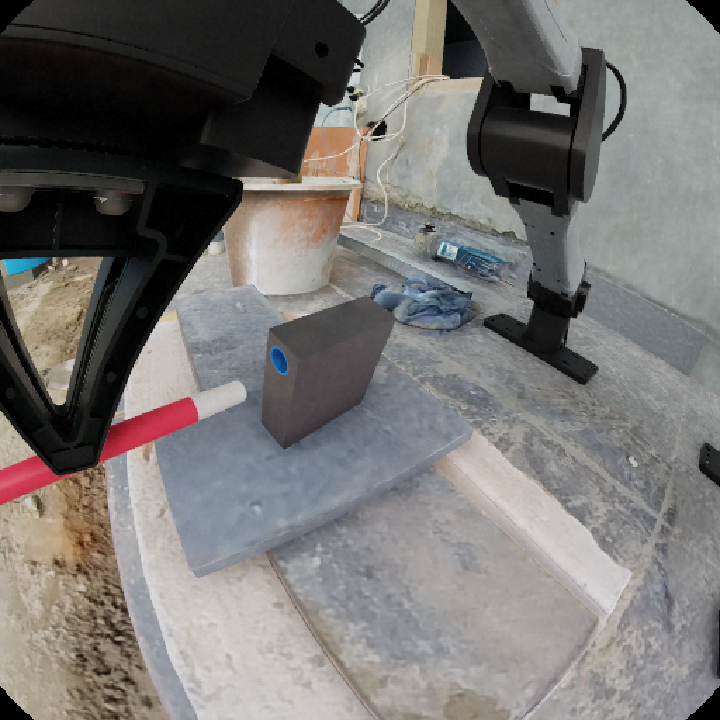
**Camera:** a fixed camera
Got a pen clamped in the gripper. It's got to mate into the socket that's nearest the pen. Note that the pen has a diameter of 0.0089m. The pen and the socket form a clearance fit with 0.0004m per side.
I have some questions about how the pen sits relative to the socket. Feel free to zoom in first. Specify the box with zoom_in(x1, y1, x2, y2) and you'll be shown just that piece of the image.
zoom_in(190, 320, 340, 470)
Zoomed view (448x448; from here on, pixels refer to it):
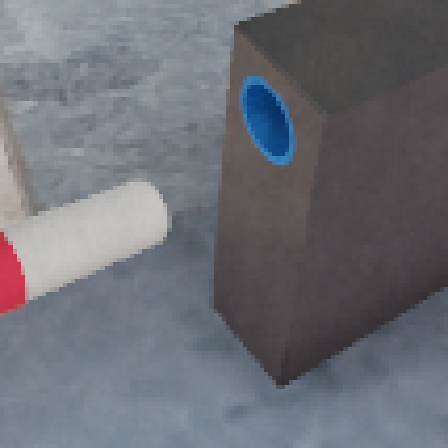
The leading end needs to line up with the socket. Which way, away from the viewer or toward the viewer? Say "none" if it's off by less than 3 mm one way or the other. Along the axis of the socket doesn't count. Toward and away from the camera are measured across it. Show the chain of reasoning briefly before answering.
Leading end at (154, 209), socket at (266, 120)
Gap along the axis ≈ 17.0 mm
Pushed straight in, it lands at (266, 157)
Its miss has a component of 14.3 px away from the viewer
Scale that way ≈ 3.61 px/mm
Offset = 14.3 / 3.61 = 4.0 mm
So: Toward
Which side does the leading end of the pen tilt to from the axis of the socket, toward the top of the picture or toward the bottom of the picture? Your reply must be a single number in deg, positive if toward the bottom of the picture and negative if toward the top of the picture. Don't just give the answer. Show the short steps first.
Leading end at (154, 209)
10 mm back along its center line: (84, 236)
If it were straight, that would be at (83, 242)
The difference has a component of 4.9 px toward the top of the picture
At about 8.74 px/mm, that's 4.9 / 8.74 = 0.6 mm
Its back end leans asin(0.6 / 10) = 3° that way, so its leading end points toward the bottom of the picture
So: +3
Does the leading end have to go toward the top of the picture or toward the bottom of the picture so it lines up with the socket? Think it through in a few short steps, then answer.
Leading end at (154, 209), socket at (266, 120)
Gap along the axis ≈ 17.0 mm
Pushed straight in, it lands at (266, 157)
Its miss has a component of 33.8 px toward the bottom of the picture
Scale that way ≈ 7.96 px/mm
Offset = 33.8 / 7.96 = 4.2 mm
So: Up
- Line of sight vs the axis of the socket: 62 degrees
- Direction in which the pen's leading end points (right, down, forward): [0.61, -0.26, 0.75]
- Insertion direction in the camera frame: [0.68, -0.35, 0.65]
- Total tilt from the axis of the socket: 8 degrees
